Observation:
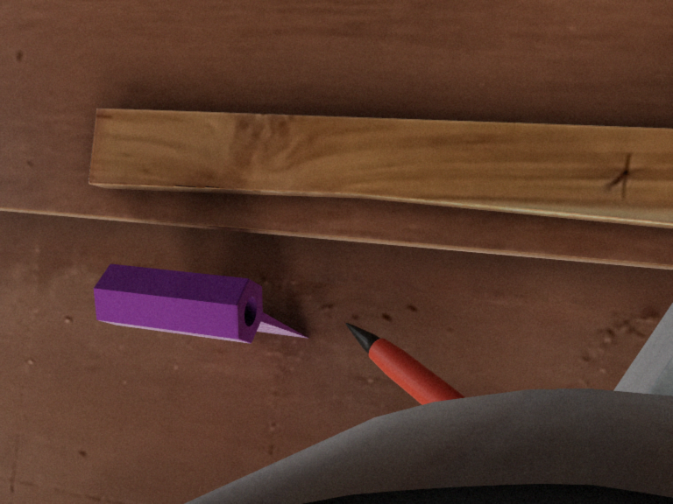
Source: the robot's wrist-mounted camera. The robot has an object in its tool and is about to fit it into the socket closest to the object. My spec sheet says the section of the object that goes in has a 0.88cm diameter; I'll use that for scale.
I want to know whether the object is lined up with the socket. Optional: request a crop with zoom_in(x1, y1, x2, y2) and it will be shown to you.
zoom_in(200, 180, 500, 480)
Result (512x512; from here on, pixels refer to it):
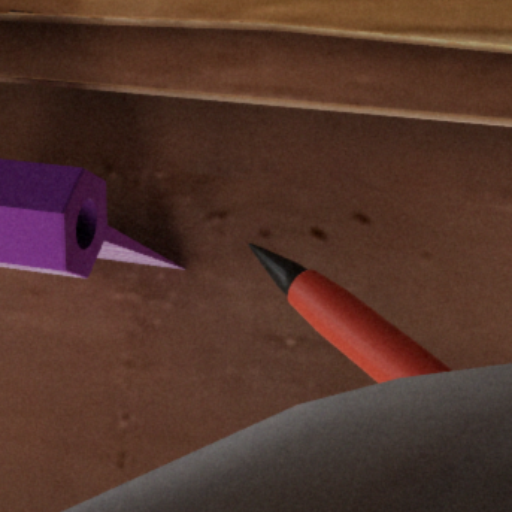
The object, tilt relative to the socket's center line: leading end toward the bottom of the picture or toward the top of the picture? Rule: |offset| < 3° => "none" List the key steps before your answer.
Leading end at [249, 244]
30 mm back along its center line: [369, 340]
If it were straight, that would be at [413, 264]
The difference has a component of 79.0 px toward the bottom of the picture
At about 5.9 px/mm, that's 79.0 / 5.9 = 13.4 mm
Its back end leans asin(13.4 / 30) = 27° that way, so its leading end points toward the top of the picture
So: up
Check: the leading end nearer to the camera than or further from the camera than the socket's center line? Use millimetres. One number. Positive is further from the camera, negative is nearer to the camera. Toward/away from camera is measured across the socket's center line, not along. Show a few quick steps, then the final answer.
Leading end at [249, 244], socket at [86, 224]
Gap along the axis ≈ 31.7 mm
Pushed straight in, it lands at [89, 224]
Its miss has a component of 3.2 px further from the camera
Scale that way ≈ 2.05 px/mm
Offset = 3.2 / 2.05 = 1.6 mm
So: 1.6
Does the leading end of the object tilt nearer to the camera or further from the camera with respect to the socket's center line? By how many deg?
further, 21°
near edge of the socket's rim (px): [76, 222]
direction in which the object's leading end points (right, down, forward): [-0.66, -0.47, 0.59]
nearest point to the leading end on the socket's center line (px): [247, 243]
